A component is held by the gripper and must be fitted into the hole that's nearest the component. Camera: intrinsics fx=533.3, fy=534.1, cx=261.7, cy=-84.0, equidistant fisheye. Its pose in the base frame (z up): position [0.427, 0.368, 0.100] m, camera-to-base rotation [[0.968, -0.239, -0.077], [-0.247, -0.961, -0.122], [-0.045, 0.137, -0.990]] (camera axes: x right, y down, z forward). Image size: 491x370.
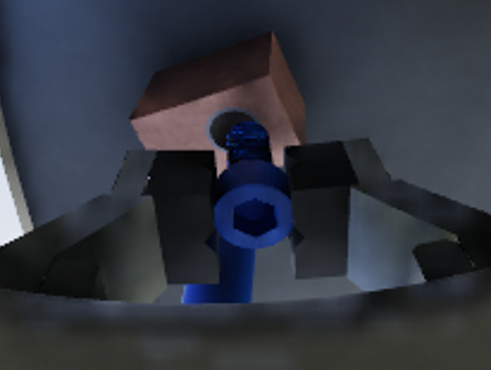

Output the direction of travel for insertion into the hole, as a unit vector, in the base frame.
[0.00, 0.00, -1.00]

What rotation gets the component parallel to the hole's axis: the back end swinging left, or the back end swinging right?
left

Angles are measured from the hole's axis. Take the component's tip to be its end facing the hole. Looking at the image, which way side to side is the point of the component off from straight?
Left

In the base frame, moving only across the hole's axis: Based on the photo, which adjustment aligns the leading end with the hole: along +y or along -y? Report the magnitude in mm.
+y, 0.8 mm

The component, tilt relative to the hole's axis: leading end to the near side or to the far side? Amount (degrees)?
far side, 5°

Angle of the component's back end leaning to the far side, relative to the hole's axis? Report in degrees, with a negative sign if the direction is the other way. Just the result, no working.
-5

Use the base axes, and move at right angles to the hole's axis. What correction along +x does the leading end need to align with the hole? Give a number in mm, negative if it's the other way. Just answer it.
-2.8

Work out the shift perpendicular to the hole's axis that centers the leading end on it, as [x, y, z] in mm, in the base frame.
[-2.8, 0.8, 0.0]

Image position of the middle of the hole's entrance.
[234, 131]

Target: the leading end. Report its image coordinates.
[247, 138]

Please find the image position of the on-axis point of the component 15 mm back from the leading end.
[249, 176]

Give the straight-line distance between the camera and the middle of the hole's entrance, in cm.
11.1 cm

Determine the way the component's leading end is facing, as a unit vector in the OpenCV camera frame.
[-0.04, -0.06, 1.00]

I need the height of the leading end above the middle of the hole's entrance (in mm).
2.3 mm

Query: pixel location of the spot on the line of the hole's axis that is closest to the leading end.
[233, 137]

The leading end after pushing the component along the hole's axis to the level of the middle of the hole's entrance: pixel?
[248, 132]
